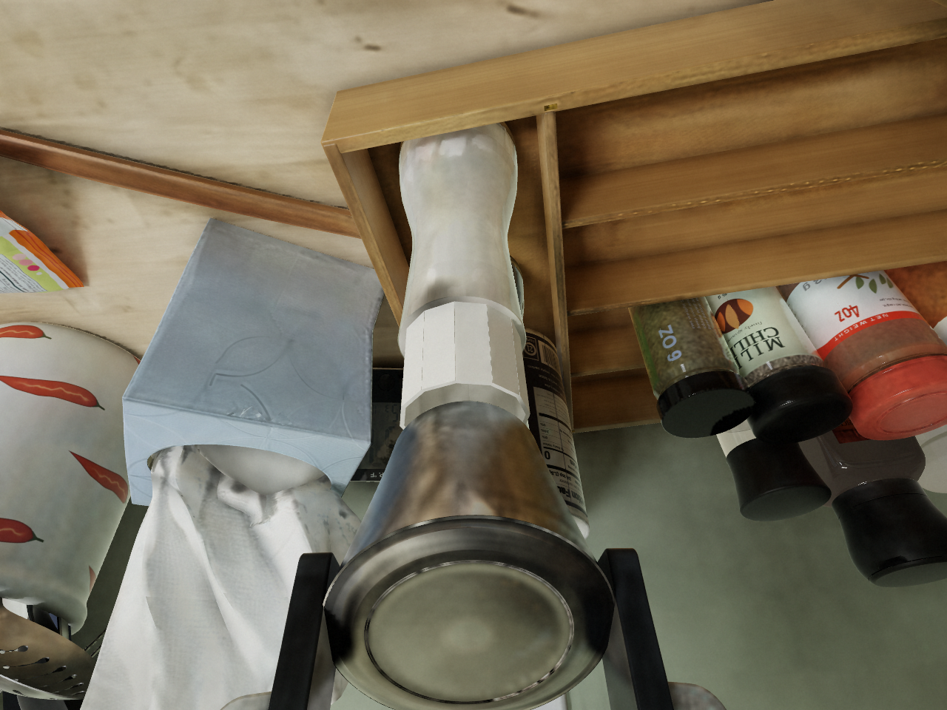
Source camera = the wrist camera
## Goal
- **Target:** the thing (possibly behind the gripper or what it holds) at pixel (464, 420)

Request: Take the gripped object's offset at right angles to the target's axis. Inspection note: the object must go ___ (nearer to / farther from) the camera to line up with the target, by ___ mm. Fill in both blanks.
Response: Nearer to, 8.1 mm
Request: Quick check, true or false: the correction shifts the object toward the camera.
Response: True
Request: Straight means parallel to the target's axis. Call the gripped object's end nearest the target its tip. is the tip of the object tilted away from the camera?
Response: yes
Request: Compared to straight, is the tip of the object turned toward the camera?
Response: No
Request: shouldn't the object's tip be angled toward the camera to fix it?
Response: yes
